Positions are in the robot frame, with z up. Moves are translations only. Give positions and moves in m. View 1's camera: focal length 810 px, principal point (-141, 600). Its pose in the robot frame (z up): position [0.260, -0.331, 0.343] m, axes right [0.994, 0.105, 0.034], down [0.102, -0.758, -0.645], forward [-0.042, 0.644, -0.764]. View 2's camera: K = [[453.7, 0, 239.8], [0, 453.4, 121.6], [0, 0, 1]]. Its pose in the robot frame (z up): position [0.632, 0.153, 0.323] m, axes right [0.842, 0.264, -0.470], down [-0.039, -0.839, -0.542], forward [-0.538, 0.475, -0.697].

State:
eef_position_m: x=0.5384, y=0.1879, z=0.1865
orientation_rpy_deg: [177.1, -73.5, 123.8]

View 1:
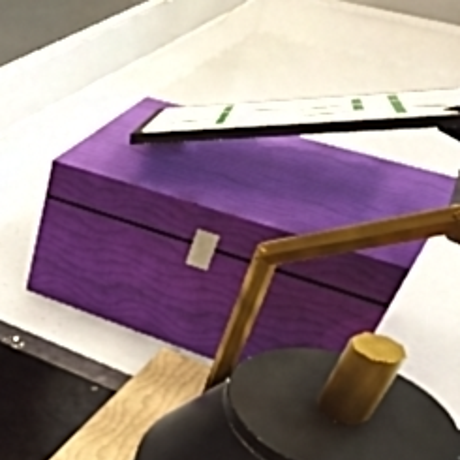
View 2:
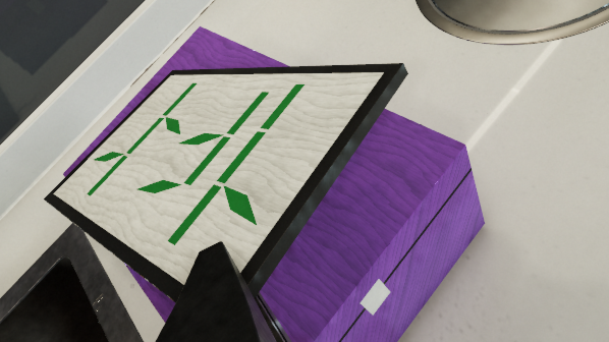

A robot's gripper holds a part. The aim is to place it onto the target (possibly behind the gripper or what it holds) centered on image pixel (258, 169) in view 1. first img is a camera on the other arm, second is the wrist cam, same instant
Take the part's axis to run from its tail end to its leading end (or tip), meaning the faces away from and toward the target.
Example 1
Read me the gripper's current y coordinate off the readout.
0.1879 m
